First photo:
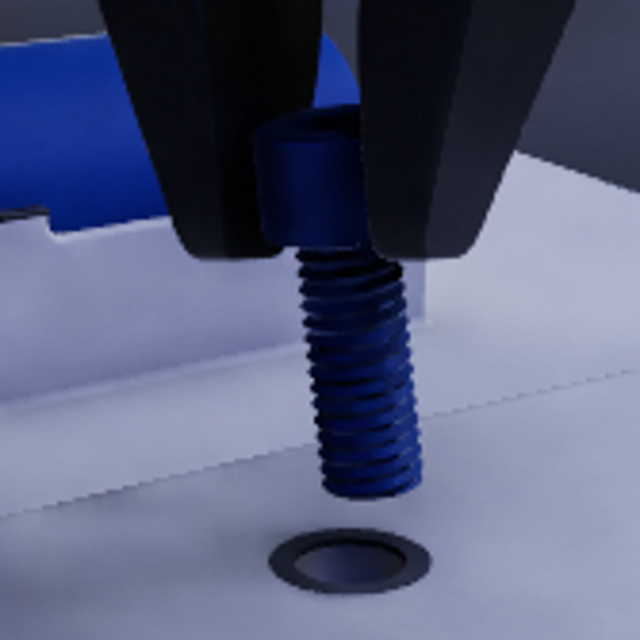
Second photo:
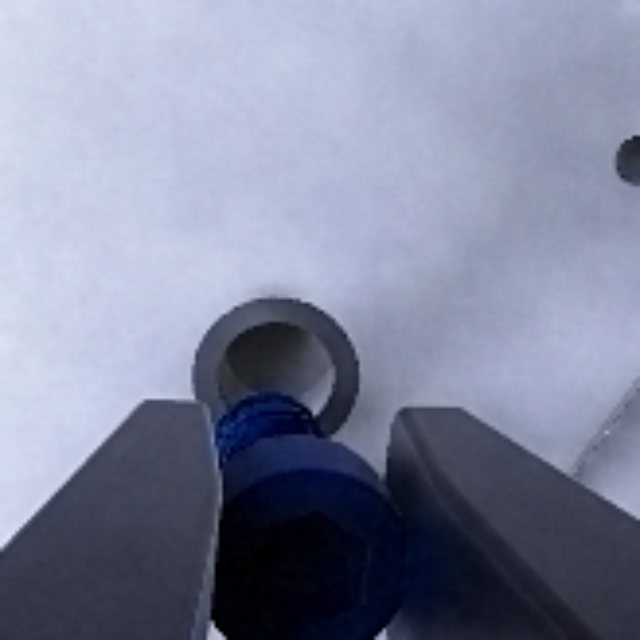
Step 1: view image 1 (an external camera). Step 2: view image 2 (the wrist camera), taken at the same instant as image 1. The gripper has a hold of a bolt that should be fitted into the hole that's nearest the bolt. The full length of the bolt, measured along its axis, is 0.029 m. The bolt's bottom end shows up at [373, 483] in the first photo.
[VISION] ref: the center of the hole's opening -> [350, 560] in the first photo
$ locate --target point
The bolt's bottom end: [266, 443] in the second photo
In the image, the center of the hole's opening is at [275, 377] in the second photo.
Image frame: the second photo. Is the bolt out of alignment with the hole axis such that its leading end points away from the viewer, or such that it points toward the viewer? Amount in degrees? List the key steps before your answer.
Leading end at [266, 443]
20 mm back along its center line: [292, 526]
If it were straight, that would be at [254, 536]
The difference has a component of 13.9 px toward the viewer
At about 14.72 px/mm, that's 13.9 / 14.72 = 0.9 mm
Its tail end leans asin(0.9 / 20) = 3° that way, so its leading end points away from the viewer
Answer: 3° away

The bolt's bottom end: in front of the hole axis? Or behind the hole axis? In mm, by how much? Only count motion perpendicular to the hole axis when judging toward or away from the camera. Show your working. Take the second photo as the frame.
The second photo: leading end at [266, 443], hole at [275, 377]
The first photo: leading end at [373, 483], hole at [350, 560]
Let g be the gap along the axis, d the offset away from the second photo's camera, and s the offset to the right in the second photo
s ≈ -0.1 mm
In the second photo it looks 4.9 mm out along the axis: 0.26 g + 0.96 d = 4.9
In the first photo it looks 6.0 mm out along the axis: 0.92 g + 0.36 d + 0.19 s = 6.0
Solving: g = 5.1 mm, d = 3.7 mm
Answer: 3.7 mm behind

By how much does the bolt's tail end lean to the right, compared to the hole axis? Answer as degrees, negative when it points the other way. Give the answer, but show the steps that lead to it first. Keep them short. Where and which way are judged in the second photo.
Leading end at [266, 443]
20 mm back along its center line: [292, 526]
If it were straight, that would be at [254, 536]
The difference has a component of 36.1 px to the right
At about 16.08 px/mm, that's 36.1 / 16.08 = 2.2 mm
Its tail end leans asin(2.2 / 20) = 6° that way, so its leading end points to the left
Answer: +6

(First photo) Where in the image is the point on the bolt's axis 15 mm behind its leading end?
[353, 296]

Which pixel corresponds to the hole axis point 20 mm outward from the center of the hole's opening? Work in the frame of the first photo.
[353, 310]

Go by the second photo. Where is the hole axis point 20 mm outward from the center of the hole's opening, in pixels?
[265, 457]

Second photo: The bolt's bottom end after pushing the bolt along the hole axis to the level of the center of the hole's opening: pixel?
[269, 423]

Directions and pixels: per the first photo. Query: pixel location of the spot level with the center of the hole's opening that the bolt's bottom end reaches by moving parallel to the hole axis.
[373, 543]
